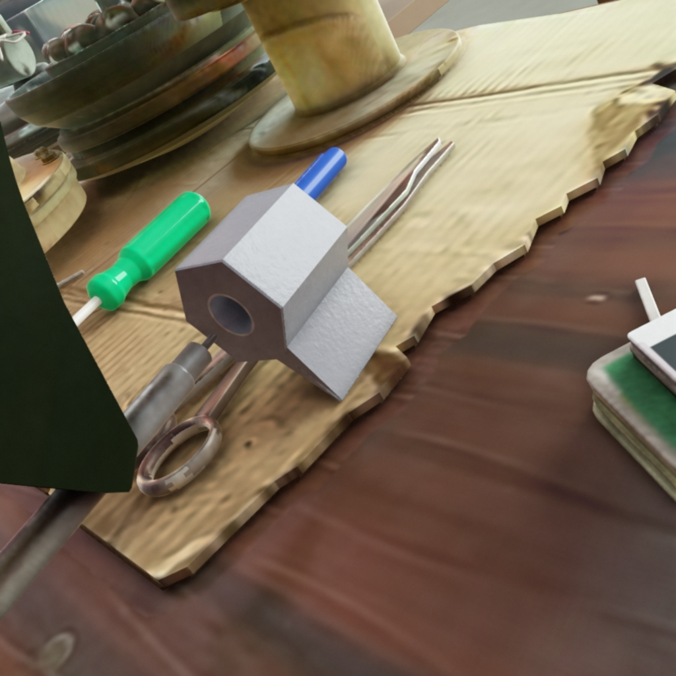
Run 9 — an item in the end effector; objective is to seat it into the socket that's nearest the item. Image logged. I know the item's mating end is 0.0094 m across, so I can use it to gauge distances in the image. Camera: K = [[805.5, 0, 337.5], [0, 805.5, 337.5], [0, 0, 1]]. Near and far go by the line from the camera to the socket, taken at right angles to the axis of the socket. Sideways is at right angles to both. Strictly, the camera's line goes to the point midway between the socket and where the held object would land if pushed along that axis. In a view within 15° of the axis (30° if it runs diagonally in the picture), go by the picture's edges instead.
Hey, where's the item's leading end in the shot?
(215, 334)
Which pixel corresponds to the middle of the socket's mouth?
(230, 315)
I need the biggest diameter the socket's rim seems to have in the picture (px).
50
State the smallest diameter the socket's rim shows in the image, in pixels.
27
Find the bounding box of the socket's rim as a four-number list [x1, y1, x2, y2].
[210, 295, 251, 333]
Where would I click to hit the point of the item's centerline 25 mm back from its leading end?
(160, 398)
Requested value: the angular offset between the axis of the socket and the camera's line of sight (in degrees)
56
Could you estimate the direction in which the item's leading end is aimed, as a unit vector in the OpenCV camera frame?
[0.46, -0.65, 0.61]
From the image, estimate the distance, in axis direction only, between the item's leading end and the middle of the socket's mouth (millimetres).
5
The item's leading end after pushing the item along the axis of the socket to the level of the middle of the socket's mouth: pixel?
(225, 323)
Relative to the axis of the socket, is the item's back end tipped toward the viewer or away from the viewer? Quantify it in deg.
0°
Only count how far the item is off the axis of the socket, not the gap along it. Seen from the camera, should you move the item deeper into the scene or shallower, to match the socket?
Shallower
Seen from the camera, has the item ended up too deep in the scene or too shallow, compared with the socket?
Too deep
